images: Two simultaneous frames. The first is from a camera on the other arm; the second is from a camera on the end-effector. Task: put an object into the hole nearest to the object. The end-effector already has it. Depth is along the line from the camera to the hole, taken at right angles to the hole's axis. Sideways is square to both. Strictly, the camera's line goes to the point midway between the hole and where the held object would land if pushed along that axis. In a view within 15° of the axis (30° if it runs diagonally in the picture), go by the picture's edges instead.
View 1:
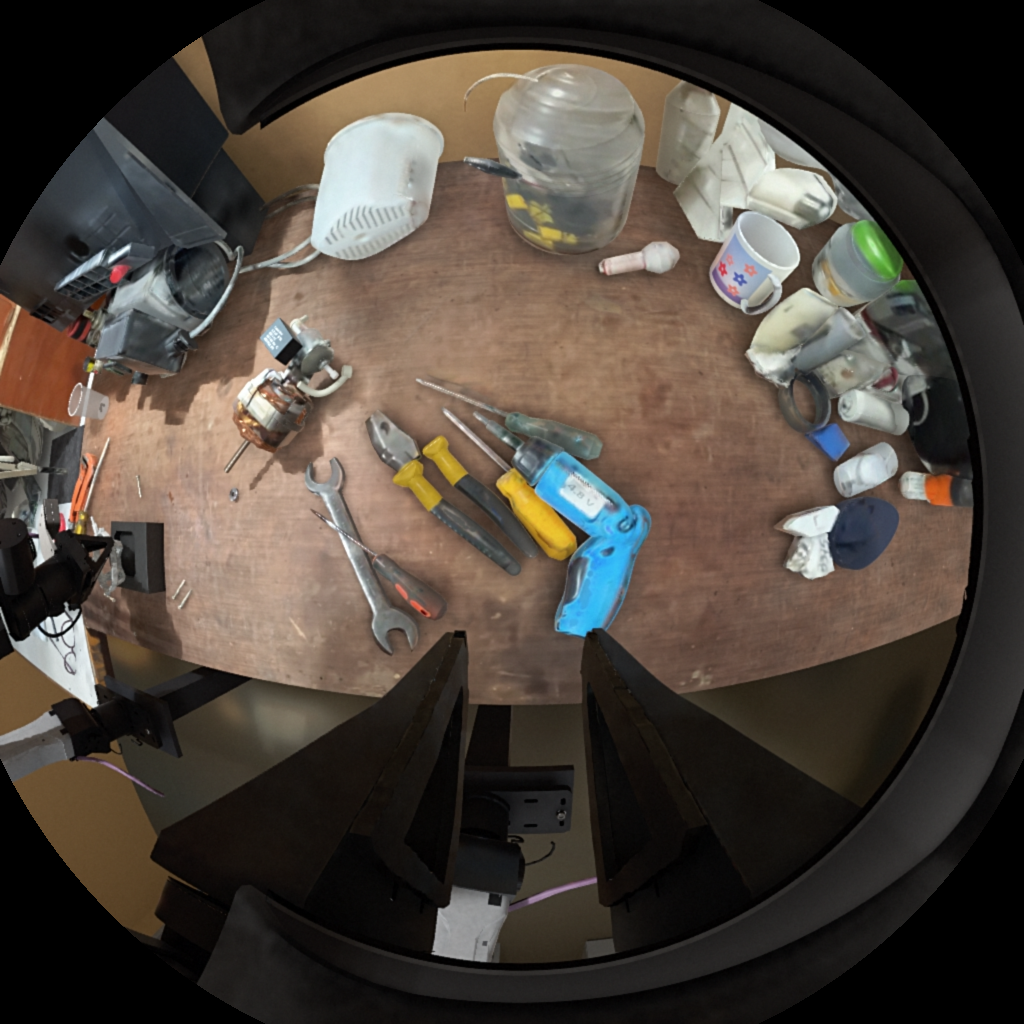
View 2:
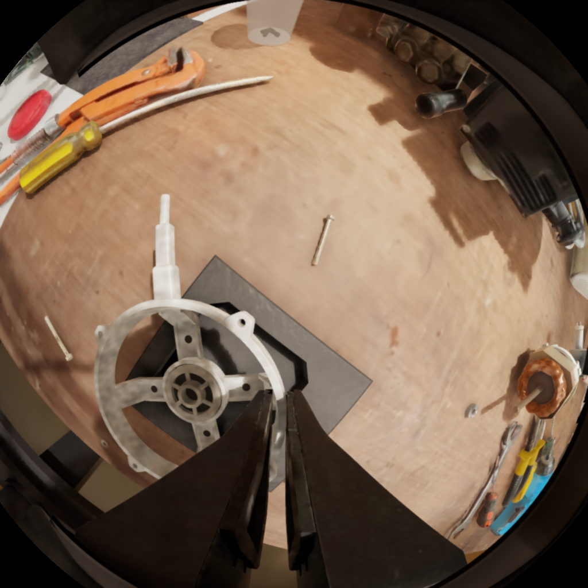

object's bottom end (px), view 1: (117, 560)
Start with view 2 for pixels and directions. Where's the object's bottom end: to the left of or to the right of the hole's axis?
left
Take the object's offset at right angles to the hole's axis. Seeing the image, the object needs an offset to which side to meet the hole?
The right
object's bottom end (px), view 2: (198, 387)
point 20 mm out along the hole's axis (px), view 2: (225, 397)
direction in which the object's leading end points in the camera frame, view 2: [-0.02, 0.03, 1.00]
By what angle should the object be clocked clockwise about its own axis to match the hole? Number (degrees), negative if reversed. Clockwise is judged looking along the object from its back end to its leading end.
0
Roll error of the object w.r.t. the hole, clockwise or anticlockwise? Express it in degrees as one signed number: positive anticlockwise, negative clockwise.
0
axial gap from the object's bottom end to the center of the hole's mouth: 7.6 mm
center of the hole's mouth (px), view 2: (228, 382)
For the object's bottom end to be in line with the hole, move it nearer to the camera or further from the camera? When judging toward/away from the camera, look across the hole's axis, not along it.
nearer
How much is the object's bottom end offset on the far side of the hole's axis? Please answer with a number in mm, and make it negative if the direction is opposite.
+6.2
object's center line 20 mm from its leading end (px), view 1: (106, 561)
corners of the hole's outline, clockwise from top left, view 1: (114, 530), (134, 531), (136, 579), (115, 574)
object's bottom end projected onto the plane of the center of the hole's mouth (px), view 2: (201, 382)
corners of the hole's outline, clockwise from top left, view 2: (216, 291), (318, 370), (244, 455), (146, 387)
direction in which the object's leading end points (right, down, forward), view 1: [0.15, -0.03, 0.99]
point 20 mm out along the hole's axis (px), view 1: (114, 554)
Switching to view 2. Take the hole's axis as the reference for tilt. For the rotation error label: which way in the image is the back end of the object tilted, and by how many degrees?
Left, 8°
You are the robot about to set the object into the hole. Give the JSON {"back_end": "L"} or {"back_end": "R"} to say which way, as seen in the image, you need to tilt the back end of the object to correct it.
{"back_end": "R"}
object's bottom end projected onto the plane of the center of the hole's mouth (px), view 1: (121, 559)
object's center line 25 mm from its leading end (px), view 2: (178, 406)
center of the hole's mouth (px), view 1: (124, 554)
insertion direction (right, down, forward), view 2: [-0.17, 0.00, 0.99]
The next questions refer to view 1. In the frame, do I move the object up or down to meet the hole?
up
